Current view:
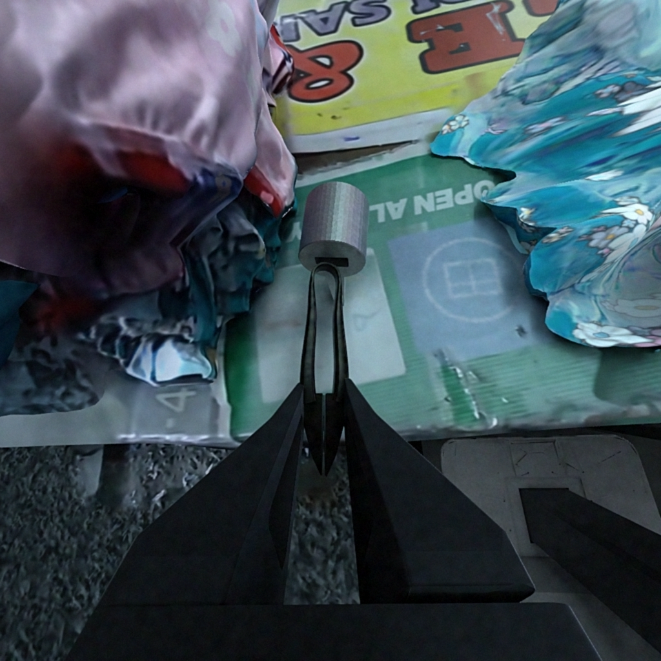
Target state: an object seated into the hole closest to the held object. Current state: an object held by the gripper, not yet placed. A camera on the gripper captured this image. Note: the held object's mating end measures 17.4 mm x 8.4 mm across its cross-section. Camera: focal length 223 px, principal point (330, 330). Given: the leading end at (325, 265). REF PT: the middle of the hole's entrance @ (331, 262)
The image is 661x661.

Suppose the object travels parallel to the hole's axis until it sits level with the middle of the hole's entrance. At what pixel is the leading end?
(325, 262)

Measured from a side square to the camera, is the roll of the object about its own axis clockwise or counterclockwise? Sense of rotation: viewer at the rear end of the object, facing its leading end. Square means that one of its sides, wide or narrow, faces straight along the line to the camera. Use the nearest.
clockwise

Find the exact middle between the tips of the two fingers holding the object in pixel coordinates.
(324, 389)

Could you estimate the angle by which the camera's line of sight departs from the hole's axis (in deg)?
60

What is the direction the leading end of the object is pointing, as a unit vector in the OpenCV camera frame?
[0.00, -0.97, 0.23]

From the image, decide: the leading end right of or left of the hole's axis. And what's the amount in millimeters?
3.5 mm left

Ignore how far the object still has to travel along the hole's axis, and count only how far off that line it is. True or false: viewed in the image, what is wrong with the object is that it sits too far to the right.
False

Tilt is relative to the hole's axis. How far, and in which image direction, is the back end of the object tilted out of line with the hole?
5° to the right

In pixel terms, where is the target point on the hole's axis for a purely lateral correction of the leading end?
(331, 265)

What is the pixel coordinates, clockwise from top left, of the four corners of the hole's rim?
(314, 256), (348, 257), (348, 267), (316, 266)

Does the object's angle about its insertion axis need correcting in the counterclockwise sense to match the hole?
Yes.

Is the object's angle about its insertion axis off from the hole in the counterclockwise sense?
No.

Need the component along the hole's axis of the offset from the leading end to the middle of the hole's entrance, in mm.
1.9

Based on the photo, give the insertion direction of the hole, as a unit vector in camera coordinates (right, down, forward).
[0.09, -0.97, 0.23]

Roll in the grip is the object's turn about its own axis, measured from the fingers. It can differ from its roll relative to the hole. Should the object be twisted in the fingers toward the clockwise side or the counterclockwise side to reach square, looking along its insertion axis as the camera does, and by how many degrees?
the counterclockwise side, 10 degrees

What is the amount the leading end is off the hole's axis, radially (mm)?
3.6
